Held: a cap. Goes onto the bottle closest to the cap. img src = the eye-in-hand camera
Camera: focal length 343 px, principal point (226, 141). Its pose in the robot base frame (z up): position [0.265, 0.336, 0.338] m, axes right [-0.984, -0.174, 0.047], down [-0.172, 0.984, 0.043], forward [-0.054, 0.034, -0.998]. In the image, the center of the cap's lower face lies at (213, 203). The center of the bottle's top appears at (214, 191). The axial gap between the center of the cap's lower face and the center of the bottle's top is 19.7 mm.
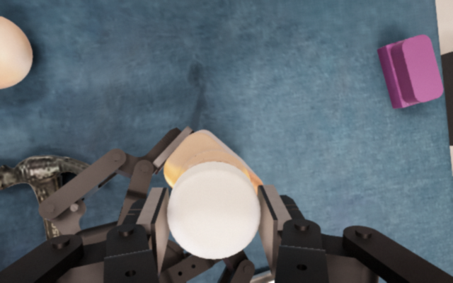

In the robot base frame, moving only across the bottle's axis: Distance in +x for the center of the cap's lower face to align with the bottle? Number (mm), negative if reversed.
-0.3
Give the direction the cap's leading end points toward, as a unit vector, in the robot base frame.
[0.02, -0.15, -0.99]
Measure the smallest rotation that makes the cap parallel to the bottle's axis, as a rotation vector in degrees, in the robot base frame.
[8, 1, 0]
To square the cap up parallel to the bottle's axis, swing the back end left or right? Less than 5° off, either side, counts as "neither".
neither
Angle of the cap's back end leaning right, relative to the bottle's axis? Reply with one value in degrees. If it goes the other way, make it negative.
0
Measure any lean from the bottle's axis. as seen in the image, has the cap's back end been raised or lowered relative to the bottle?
it's been lowered.
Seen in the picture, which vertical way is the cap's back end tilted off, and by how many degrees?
Down, 9°
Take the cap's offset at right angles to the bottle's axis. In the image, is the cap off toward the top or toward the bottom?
Bottom
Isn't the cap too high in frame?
No
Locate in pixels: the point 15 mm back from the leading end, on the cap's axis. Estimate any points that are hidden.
(214, 216)
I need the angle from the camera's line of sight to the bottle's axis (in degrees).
11°
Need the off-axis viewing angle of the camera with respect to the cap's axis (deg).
21°
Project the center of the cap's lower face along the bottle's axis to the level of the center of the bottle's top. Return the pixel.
(213, 195)
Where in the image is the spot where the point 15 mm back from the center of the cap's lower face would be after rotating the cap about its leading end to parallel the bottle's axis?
(214, 211)
